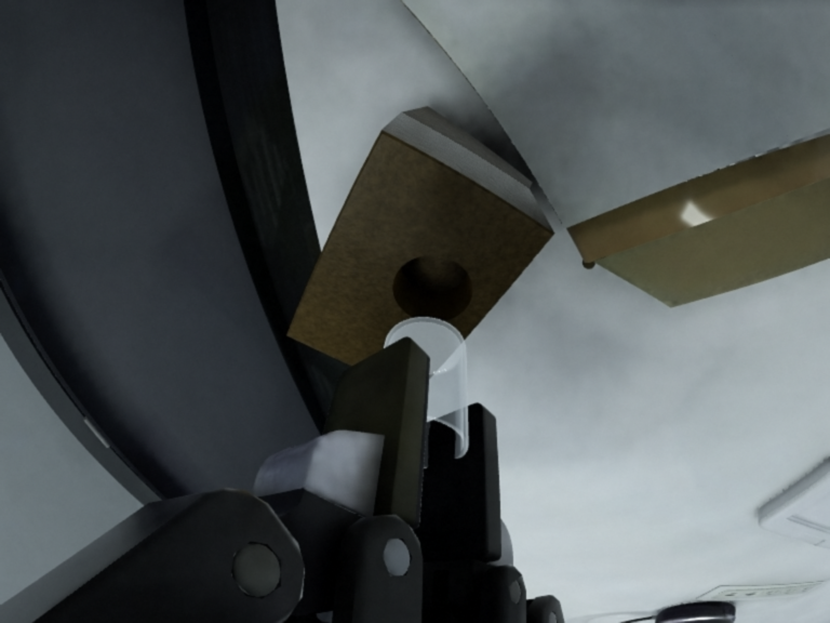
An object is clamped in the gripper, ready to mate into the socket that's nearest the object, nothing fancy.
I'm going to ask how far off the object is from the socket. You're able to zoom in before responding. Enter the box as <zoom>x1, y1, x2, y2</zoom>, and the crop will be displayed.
<zoom>310, 230, 500, 420</zoom>
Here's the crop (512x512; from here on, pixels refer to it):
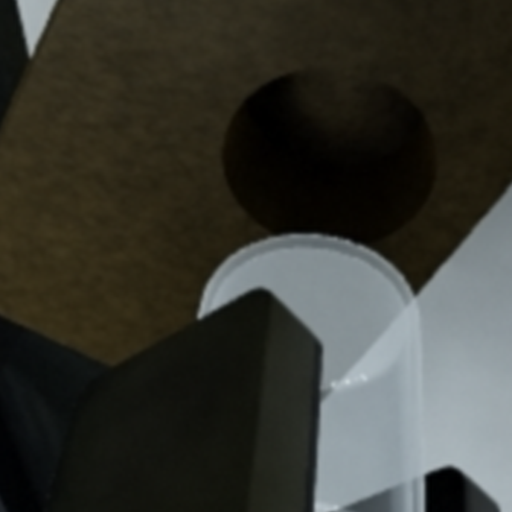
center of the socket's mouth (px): (329, 163)
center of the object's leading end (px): (310, 314)
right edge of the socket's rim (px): (436, 173)
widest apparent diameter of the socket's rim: 215 px
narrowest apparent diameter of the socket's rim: 180 px
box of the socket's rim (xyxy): [222, 68, 437, 248]
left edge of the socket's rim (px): (221, 153)
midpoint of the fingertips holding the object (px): (295, 448)
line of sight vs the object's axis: 44 degrees
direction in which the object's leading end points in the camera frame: [0.09, -0.61, 0.78]
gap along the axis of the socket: 24 mm
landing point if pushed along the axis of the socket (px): (323, 177)
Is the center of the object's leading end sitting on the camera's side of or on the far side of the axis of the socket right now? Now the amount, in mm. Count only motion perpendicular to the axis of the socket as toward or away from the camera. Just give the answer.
far side, 2 mm
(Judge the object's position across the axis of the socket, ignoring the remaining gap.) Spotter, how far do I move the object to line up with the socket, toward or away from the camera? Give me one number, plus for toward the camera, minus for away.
+2 mm
